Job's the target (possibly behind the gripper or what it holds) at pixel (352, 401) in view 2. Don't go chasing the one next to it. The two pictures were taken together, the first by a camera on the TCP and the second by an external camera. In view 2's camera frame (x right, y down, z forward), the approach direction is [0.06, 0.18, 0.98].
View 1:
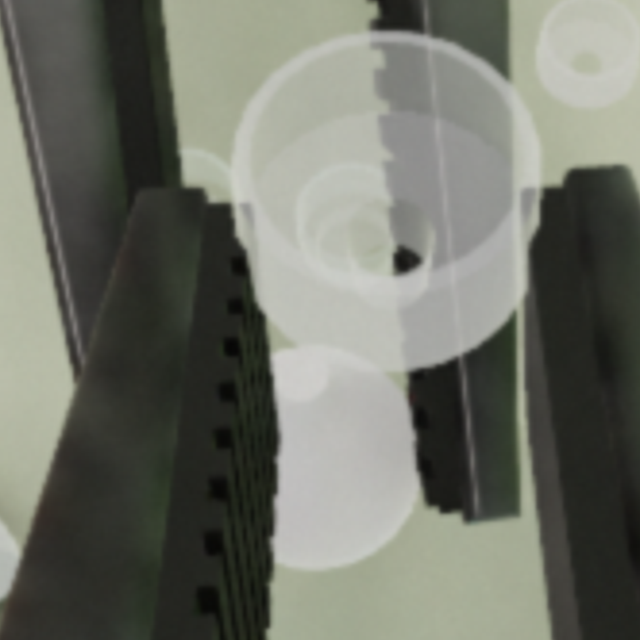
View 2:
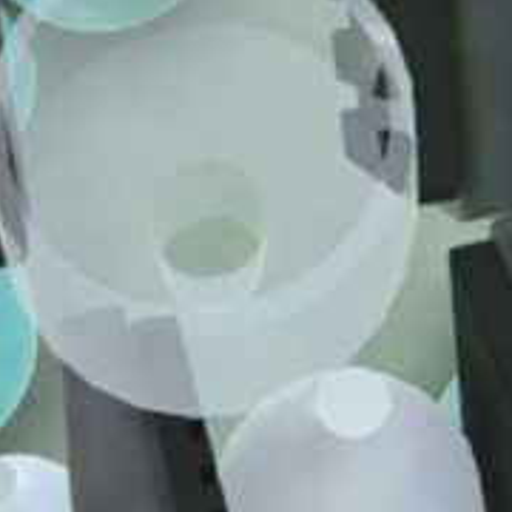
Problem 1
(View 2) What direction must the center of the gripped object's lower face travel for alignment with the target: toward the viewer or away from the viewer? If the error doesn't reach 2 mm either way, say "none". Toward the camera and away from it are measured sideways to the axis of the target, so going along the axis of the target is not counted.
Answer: none
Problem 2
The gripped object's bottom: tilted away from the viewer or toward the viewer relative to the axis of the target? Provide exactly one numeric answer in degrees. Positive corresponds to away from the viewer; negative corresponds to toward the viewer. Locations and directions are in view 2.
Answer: 4
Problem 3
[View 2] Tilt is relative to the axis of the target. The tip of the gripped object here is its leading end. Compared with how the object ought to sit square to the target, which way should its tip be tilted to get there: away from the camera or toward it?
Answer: Toward it
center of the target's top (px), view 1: [300, 374]
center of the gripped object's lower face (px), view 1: [390, 276]
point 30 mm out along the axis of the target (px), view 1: [272, 220]
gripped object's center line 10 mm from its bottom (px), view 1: [388, 209]
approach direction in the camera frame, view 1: [-0.07, 0.39, 0.92]
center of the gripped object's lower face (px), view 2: [212, 264]
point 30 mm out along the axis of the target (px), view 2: [363, 167]
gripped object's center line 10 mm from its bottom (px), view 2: [204, 186]
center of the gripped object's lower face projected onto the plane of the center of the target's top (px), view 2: [227, 413]
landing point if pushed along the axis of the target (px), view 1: [394, 376]
